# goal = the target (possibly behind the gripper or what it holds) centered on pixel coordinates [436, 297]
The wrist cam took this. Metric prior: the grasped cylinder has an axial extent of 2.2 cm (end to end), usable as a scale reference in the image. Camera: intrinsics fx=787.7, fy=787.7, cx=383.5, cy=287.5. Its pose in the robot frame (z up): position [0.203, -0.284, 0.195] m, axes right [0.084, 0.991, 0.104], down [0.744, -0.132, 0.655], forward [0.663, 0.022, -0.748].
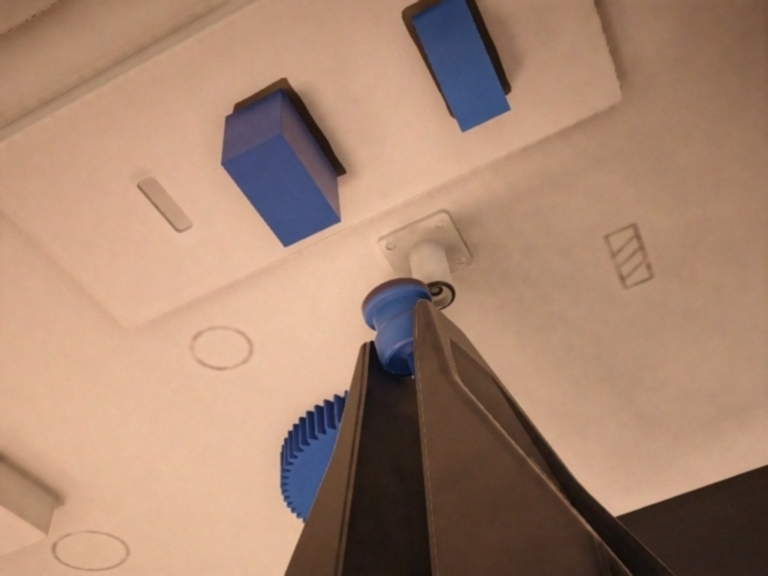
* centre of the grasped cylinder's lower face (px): (394, 299)
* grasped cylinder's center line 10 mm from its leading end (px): (408, 337)
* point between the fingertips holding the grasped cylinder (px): (415, 337)
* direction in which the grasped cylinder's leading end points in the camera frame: [-0.27, -0.75, 0.60]
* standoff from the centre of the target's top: 4 mm
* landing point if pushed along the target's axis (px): (392, 285)

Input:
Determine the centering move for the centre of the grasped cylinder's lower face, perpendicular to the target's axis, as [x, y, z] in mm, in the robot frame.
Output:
[5.0, 9.2, 0.0]

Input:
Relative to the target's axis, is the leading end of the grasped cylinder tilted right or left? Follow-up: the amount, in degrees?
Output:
left, 8°

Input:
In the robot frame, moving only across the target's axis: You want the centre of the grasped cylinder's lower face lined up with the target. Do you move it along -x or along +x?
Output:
+x

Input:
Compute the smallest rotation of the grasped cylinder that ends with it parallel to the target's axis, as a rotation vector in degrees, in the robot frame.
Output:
[9, -10, 0]

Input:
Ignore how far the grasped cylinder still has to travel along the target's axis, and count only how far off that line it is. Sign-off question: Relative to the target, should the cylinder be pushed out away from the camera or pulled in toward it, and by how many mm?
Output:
Out away from the camera, 6 mm

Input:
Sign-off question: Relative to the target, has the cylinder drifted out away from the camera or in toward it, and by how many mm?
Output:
In toward the camera, 6 mm

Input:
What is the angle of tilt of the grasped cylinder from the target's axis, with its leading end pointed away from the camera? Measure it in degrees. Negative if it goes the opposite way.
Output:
-11
